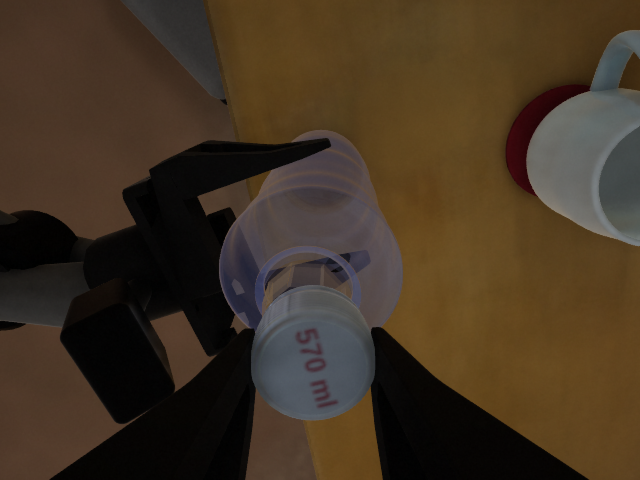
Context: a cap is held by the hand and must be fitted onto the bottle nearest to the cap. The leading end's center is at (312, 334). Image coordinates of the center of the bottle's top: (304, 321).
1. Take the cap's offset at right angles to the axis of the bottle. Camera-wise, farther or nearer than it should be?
Farther
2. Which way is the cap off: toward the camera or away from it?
Away from the camera, 1.5 mm.
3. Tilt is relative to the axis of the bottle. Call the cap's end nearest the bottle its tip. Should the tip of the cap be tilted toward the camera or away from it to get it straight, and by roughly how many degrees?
Toward the camera, 5°
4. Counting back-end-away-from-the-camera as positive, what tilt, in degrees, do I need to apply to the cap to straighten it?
5 degrees
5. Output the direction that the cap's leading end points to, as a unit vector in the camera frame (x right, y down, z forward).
[-0.03, -0.27, 0.96]
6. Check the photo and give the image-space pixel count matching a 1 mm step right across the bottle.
3.3
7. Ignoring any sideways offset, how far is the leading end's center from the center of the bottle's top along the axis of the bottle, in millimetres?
4.2 mm
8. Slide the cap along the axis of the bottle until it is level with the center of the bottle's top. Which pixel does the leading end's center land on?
(313, 326)
